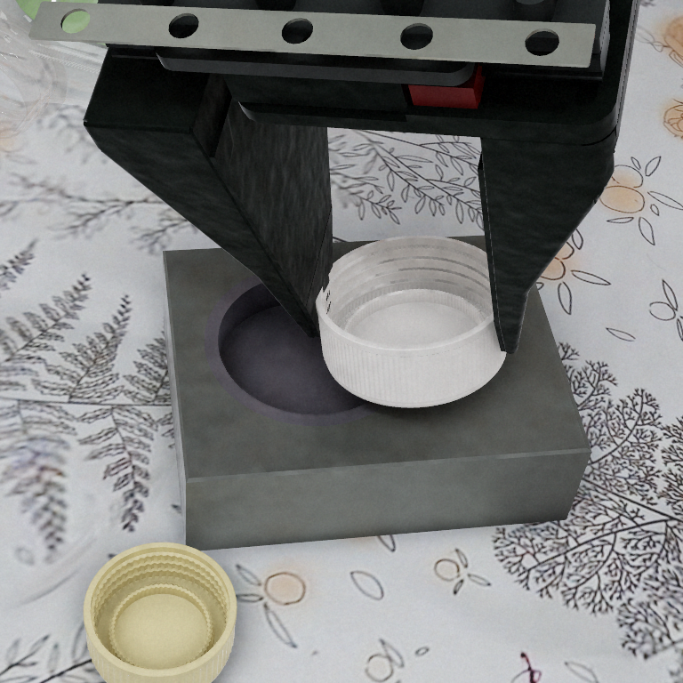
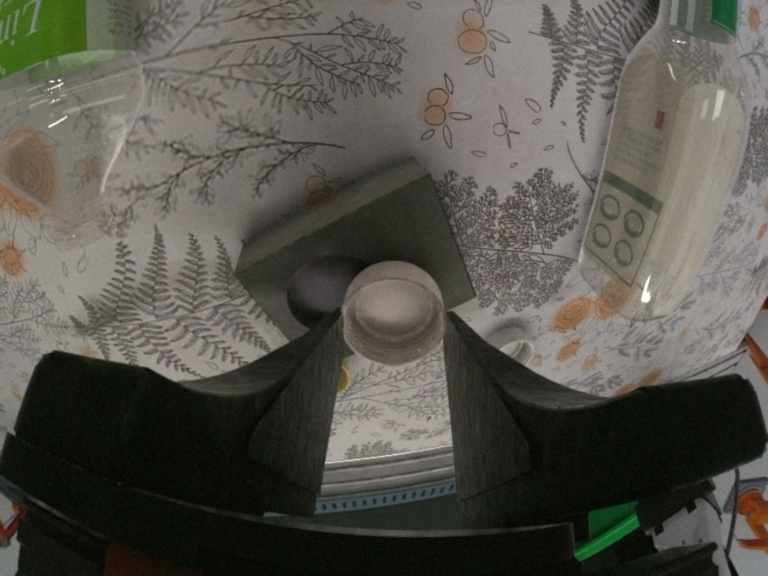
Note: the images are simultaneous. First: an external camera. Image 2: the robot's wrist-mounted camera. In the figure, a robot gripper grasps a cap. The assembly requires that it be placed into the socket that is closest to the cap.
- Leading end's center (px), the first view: (415, 350)
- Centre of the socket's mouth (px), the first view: (310, 341)
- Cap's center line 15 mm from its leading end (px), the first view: (411, 294)
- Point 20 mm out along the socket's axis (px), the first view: (317, 280)
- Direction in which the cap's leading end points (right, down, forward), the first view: [0.09, 0.78, 0.61]
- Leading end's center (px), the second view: (393, 303)
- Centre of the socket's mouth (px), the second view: (335, 297)
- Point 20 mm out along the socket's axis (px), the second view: (339, 328)
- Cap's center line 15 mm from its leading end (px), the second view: (393, 323)
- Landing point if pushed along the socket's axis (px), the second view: (390, 293)
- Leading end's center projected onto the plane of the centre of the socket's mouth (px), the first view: (411, 372)

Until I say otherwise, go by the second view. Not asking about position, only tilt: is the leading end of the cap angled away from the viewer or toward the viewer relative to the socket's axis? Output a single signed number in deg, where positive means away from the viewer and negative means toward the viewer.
9.9

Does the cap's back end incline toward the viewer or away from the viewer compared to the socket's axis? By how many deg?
Toward, 9.9°

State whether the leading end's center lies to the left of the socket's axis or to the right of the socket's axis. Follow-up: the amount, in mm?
Right, 23.1 mm

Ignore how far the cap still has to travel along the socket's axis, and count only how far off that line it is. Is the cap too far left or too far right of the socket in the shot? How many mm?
Right, 23.1 mm

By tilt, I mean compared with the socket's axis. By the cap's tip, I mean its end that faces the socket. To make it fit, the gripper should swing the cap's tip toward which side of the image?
Left

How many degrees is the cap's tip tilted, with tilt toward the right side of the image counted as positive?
11.2°

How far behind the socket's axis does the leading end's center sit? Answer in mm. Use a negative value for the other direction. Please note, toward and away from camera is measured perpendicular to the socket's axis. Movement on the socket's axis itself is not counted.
4.6

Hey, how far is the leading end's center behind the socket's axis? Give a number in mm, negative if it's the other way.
4.6
